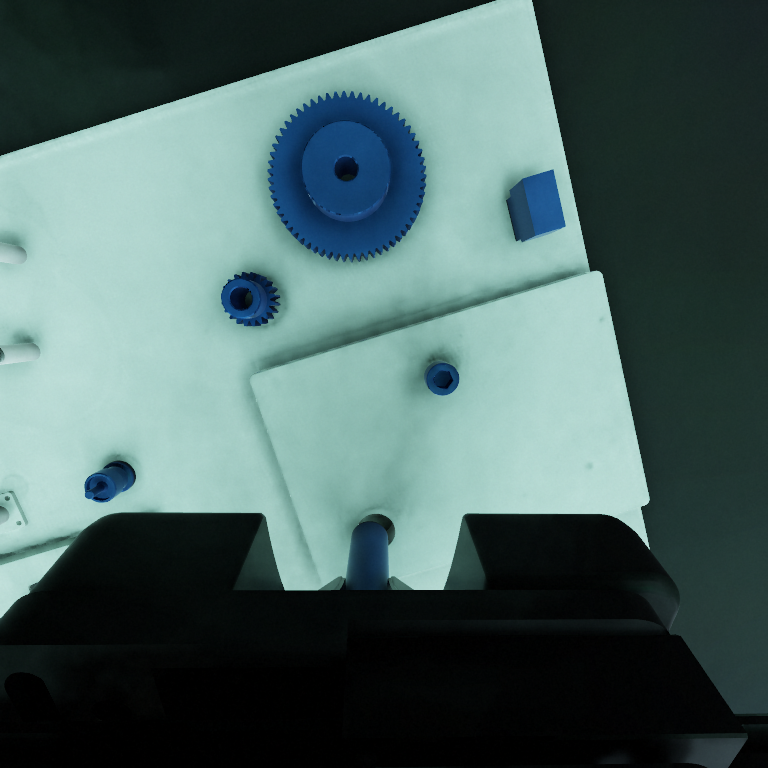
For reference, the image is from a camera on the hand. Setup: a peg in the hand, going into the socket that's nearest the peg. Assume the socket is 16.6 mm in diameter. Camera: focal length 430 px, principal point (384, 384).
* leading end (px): (369, 537)
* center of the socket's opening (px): (375, 532)
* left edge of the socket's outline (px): (356, 532)
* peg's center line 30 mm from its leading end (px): (367, 579)
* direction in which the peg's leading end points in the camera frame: [-0.01, -0.15, 0.99]
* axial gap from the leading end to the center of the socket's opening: 1.5 mm
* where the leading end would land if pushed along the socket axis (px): (369, 536)
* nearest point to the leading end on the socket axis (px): (375, 533)

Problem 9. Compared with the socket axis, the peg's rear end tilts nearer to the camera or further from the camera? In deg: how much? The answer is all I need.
0°

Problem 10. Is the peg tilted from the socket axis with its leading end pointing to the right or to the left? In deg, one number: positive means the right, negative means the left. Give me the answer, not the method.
1

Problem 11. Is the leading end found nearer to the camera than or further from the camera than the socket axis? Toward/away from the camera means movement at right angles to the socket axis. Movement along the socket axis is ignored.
further
